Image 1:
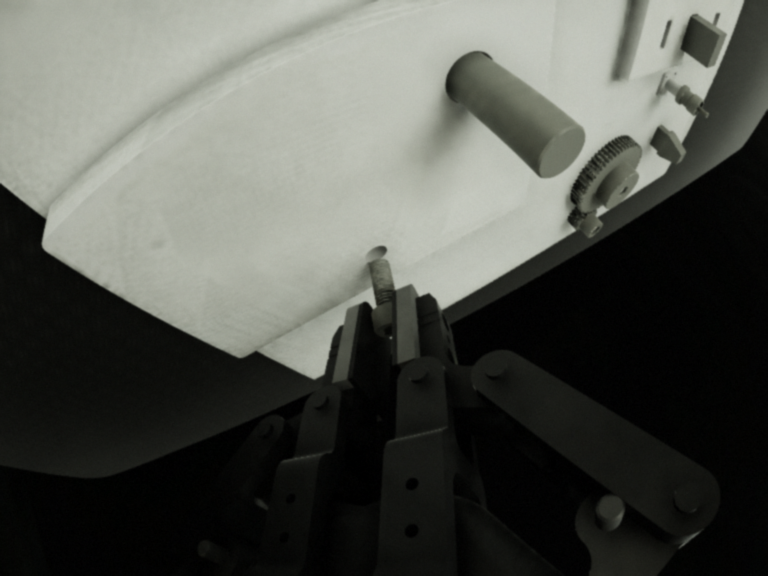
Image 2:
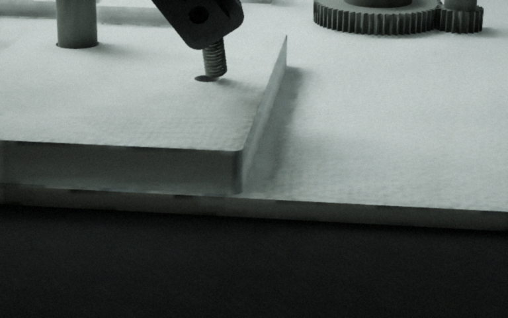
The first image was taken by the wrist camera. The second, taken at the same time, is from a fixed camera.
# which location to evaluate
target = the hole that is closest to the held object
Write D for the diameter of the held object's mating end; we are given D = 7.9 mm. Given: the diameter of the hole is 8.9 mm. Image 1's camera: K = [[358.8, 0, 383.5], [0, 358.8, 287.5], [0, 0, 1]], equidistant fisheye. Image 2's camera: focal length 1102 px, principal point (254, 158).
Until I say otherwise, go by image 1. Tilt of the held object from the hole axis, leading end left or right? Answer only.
Right

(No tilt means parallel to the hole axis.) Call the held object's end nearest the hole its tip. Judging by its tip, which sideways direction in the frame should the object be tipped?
Left

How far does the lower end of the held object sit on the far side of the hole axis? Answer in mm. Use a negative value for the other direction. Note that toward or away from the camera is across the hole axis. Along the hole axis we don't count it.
3.3

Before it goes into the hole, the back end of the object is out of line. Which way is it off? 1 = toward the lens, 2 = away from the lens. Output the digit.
1

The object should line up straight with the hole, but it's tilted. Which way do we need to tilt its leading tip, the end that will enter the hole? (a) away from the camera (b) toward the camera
b

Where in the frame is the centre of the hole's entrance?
(376, 254)

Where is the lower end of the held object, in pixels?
(379, 264)

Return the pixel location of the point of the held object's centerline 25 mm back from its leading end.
(390, 323)

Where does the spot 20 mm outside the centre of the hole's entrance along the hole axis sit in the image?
(400, 296)

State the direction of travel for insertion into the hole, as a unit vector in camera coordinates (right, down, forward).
[-0.44, -0.78, 0.45]

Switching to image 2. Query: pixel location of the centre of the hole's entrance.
(207, 78)

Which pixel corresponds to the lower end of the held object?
(216, 72)

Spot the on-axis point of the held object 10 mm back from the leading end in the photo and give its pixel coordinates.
(213, 47)

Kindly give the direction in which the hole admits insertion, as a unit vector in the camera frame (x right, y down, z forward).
[-0.01, 0.94, 0.34]

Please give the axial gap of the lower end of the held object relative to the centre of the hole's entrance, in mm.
2.6 mm

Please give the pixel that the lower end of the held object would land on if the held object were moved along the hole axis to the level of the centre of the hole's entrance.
(216, 79)

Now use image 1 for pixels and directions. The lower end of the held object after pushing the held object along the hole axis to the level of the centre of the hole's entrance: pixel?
(376, 259)

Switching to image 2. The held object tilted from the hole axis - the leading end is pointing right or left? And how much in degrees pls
Right, 6.5 degrees

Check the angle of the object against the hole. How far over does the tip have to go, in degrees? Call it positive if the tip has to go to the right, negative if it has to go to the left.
-6.5°
